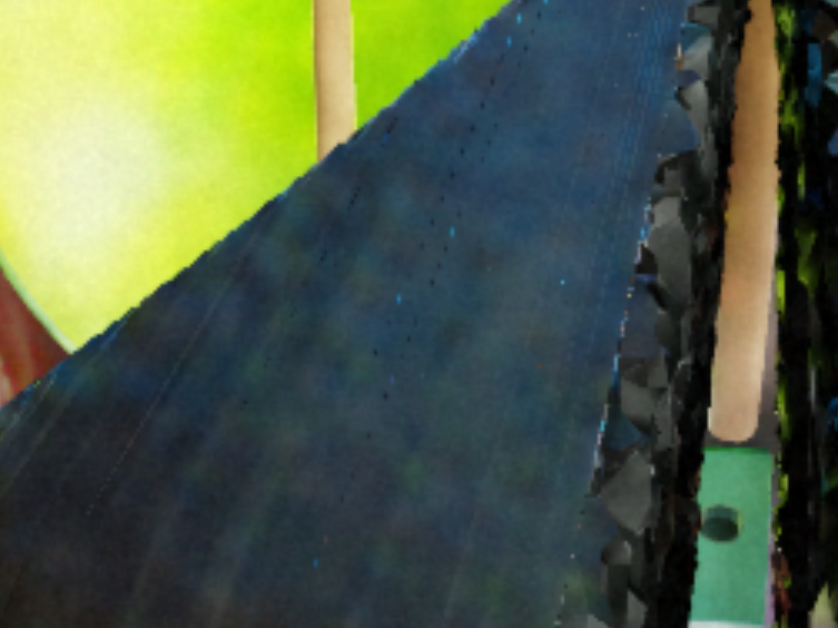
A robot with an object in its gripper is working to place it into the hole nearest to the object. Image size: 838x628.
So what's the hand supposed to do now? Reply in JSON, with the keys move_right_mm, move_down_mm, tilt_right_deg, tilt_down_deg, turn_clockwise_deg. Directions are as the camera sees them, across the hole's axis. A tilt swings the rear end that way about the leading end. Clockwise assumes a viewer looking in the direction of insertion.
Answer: {"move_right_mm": 1.2, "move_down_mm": -2.9, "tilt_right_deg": 1, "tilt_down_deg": 9, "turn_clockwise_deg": 0}
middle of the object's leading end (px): x=732, y=421
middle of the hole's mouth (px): x=720, y=523
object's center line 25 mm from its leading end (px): x=738, y=335
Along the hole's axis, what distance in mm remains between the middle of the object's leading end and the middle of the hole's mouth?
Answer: Unclear from nearly end-on: roughly 62 to 89 mm. A side view would settle it.
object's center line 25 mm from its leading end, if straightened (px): x=741, y=362
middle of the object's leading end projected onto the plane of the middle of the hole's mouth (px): x=714, y=537
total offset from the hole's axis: 3.1 mm
